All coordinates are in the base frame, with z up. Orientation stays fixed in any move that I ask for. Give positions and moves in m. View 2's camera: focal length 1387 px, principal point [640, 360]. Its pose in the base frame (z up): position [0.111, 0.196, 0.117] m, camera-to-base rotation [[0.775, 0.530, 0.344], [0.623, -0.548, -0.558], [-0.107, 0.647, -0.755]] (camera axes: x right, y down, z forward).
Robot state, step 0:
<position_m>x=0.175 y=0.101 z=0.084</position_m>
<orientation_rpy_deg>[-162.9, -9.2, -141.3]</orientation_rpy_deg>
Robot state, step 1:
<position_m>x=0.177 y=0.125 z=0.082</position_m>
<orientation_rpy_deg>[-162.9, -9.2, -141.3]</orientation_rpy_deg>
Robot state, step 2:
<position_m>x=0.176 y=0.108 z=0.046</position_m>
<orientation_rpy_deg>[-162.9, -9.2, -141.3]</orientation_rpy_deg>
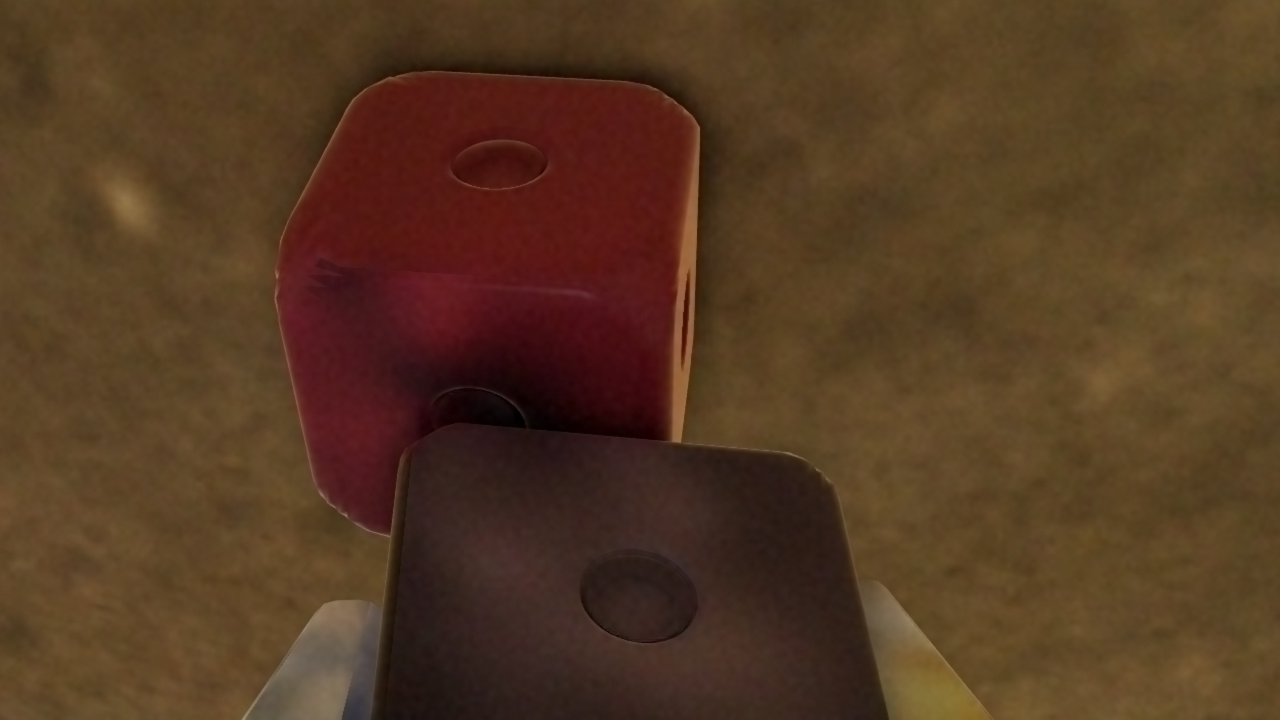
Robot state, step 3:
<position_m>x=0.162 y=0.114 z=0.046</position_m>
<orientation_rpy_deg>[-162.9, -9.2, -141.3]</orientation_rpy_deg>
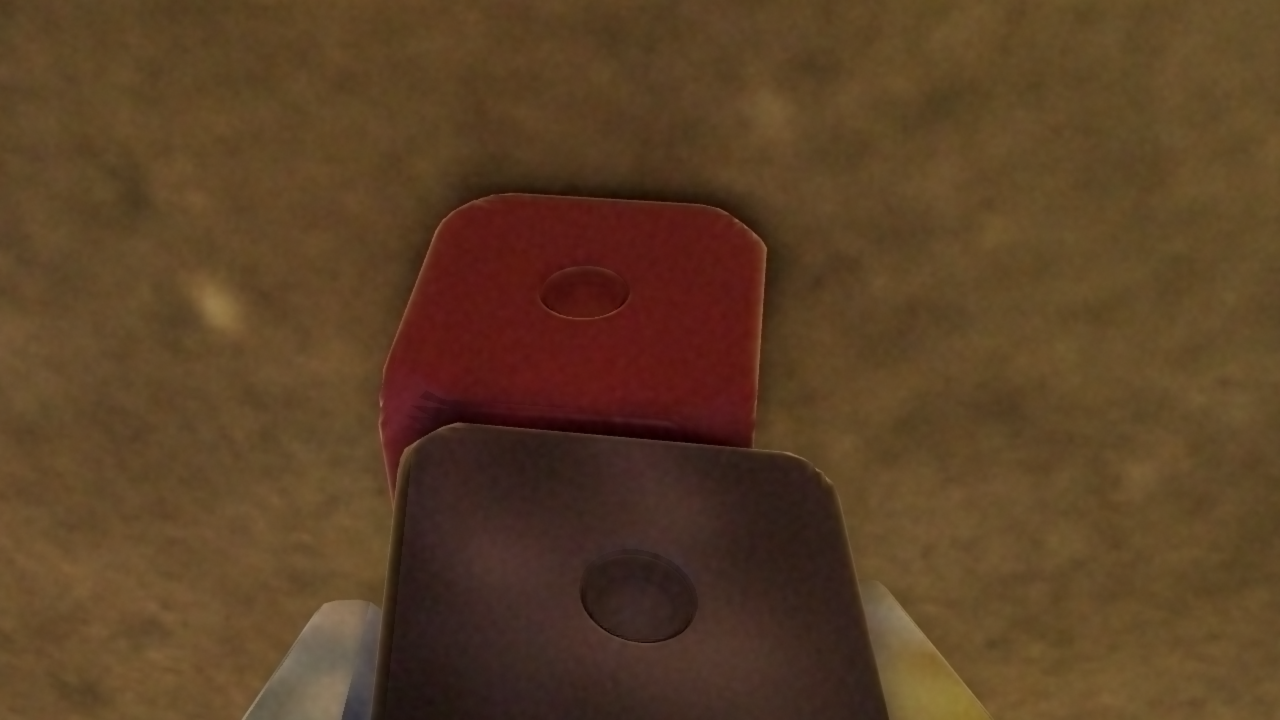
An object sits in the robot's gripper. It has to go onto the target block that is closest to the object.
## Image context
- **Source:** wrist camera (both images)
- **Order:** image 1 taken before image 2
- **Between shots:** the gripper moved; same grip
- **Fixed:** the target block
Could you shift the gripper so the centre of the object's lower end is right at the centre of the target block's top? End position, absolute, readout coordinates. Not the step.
x=0.160 y=0.112 z=0.043
